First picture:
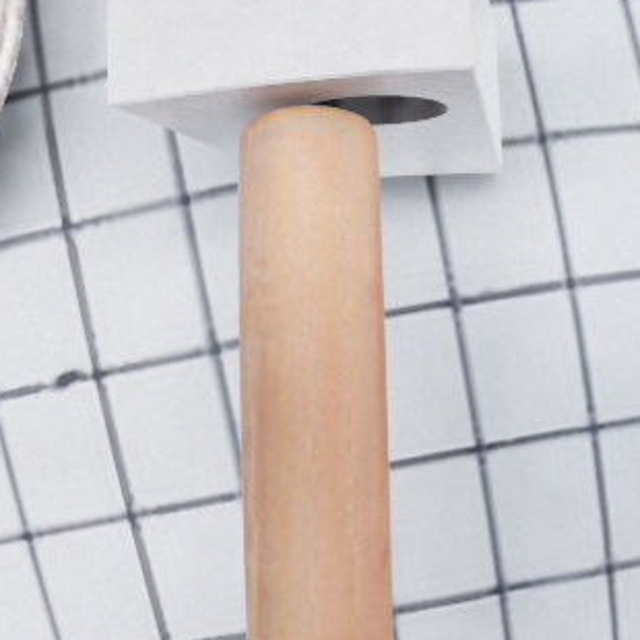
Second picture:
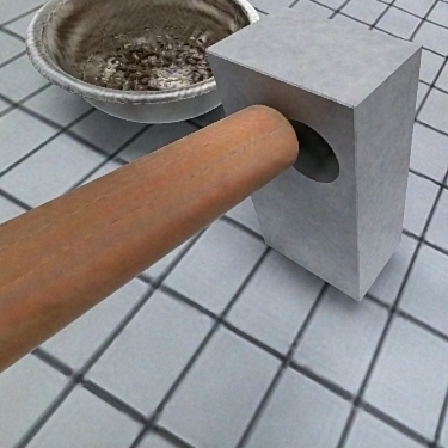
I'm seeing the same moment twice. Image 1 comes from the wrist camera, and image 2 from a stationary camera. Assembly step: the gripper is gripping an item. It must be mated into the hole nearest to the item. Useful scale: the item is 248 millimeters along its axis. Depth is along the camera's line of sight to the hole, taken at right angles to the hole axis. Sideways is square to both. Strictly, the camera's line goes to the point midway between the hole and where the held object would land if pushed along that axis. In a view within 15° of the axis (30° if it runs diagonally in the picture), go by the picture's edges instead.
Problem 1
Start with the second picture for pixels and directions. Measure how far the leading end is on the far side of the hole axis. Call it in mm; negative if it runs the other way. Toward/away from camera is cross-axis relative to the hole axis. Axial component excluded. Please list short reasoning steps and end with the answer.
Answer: The second picture: leading end at (273, 134), hole at (305, 152)
The first picture: leading end at (306, 126), hole at (372, 111)
Let g be the gap along the axis, d the offset away from the second picture's camera, and s the offset downward in the second picture
s ≈ -12.6 mm
In the second picture it looks 4.4 mm out along the axis: 0.85 g + 0.53 d + 0.03 s = 4.4
In the first picture it looks -12.9 mm across the axis (right is positive): -0.5 d + 0.87 s = -12.9
Solving: g = 3.2 mm, d = 3.9 mm
Answer: 3.9
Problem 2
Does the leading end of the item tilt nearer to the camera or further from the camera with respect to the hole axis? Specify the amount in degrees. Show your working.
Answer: If it were straight, the item would be seen about 60° from end-on
It's seen about 49° from end-on
Its back end leans 60 - 49 = 11° nearer to the camera, so its leading end points further from the camera
Answer: 11° further
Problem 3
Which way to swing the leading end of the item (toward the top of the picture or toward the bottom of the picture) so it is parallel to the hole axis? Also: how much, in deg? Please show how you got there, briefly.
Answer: Leading end at (273, 134)
50 mm back along its center line: (152, 205)
If it were straight, that would be at (158, 228)
The difference has a component of 19.5 px toward the top of the picture
At about 3.6 px/mm, that's 19.5 / 3.6 = 5.4 mm
Its back end leans asin(5.4 / 50) = 6° that way, so its leading end points toward the bottom of the picture
Answer: 6° up
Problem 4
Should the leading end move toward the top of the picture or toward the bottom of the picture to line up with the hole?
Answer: Down
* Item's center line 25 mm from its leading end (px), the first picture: (309, 244)
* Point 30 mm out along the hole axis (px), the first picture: (377, 257)
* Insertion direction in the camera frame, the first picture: [-0.03, -0.97, -0.23]
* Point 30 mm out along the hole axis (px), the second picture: (247, 205)
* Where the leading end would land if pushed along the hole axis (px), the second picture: (278, 130)
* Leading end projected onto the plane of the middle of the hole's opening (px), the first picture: (306, 111)
